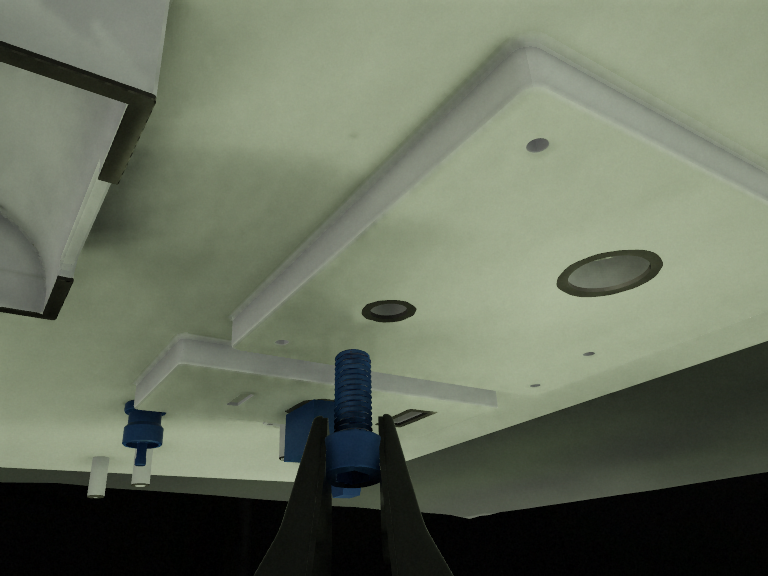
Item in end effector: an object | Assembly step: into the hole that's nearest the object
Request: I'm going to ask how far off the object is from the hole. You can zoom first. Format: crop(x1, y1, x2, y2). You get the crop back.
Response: crop(230, 270, 470, 510)
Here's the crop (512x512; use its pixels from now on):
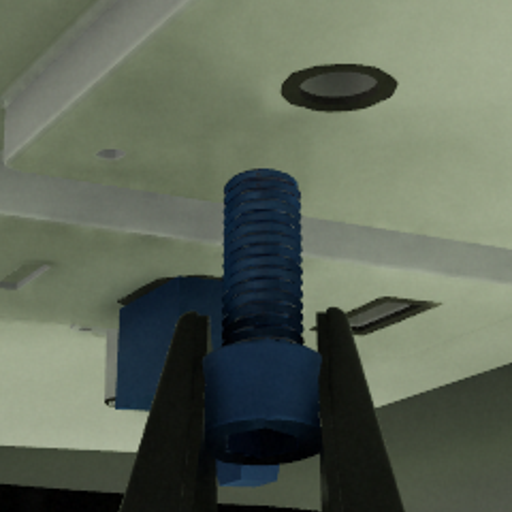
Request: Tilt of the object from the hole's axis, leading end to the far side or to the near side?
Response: Far side
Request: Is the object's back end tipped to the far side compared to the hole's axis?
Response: No
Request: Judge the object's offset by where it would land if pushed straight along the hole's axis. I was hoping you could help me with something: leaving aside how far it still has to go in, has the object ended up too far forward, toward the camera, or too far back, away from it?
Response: back
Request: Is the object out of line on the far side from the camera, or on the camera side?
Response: On the far side from the camera, 3.5 mm.
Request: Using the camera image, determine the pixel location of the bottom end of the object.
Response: (262, 188)
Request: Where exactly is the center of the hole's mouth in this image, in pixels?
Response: (338, 88)
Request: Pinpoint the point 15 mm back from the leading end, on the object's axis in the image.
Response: (262, 316)
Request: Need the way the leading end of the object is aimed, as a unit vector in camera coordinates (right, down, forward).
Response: [-0.03, -0.80, 0.59]
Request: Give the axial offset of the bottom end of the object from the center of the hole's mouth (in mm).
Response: 9.8
